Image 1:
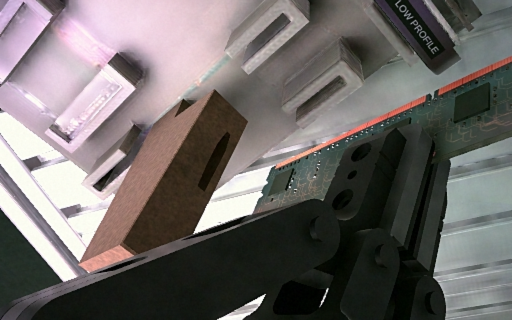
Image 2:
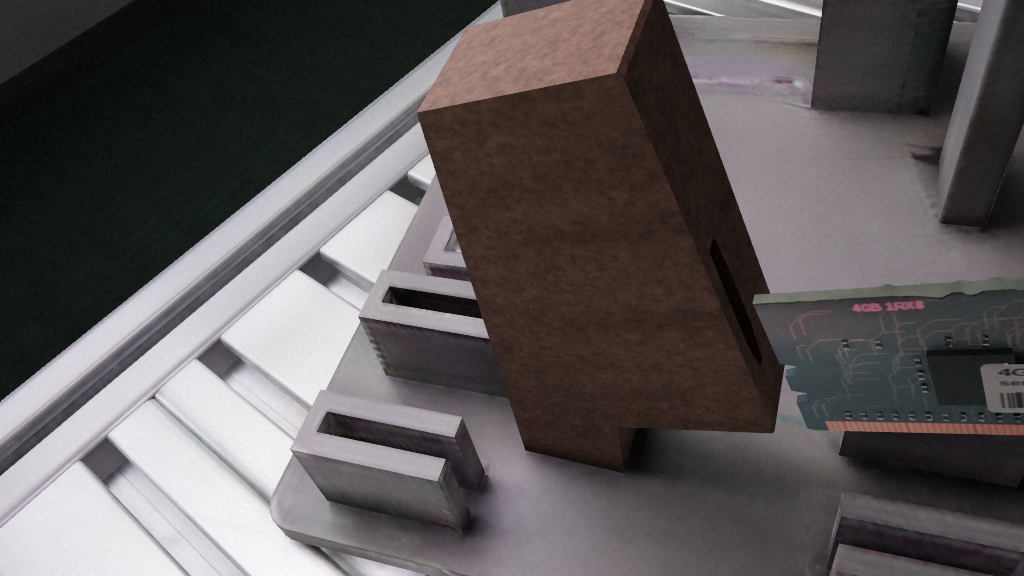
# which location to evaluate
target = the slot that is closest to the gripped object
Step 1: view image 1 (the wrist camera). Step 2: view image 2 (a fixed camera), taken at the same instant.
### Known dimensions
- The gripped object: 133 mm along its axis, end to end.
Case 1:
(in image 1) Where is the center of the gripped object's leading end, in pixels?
[260, 196]

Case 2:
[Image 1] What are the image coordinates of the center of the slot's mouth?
[215, 159]

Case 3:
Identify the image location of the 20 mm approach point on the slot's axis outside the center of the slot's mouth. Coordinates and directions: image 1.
[247, 140]

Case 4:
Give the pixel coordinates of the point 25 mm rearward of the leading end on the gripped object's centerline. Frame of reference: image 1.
[308, 176]

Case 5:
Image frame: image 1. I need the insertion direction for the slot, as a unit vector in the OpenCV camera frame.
[-0.67, 0.34, 0.66]

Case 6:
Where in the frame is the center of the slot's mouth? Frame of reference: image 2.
[738, 306]

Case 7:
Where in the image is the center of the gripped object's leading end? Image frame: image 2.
[783, 367]

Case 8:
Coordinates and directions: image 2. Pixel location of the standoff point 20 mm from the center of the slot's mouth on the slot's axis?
[864, 302]

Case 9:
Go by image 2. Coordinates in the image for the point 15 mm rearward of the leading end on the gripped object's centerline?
[897, 365]

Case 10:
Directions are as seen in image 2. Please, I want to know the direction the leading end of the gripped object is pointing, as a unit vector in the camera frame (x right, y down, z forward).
[-0.84, 0.07, 0.54]

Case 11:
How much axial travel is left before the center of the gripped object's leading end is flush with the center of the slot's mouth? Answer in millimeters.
11.8 mm

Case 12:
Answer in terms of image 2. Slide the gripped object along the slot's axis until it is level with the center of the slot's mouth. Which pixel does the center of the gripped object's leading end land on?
[702, 367]

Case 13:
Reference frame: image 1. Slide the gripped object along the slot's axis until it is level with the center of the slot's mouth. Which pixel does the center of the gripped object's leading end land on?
[241, 204]

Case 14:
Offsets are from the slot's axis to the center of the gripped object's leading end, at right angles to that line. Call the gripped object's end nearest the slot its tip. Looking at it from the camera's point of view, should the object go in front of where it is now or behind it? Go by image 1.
front

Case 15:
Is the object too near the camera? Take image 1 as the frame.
No

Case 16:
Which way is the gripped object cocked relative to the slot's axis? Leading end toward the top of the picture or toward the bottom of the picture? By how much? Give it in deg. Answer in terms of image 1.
1° up

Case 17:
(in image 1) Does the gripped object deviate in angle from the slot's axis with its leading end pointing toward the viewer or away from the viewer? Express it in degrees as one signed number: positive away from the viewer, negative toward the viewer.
+1

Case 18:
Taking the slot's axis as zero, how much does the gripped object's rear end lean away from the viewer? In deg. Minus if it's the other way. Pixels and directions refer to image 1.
-1

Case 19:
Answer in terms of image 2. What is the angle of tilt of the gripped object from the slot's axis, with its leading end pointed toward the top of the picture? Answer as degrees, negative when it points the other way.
-1

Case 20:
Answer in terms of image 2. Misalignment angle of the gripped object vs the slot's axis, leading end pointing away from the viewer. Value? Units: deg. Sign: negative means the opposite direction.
+1
